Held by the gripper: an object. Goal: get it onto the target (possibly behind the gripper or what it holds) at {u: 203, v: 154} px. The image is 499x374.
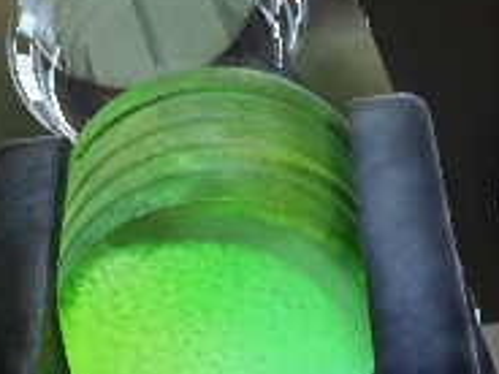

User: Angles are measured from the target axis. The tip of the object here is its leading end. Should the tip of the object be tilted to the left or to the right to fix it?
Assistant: The tip should be tilted to the left.

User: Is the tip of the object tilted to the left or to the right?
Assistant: The tip is tilted to the right.

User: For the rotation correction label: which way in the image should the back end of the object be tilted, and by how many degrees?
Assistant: Right, 12°
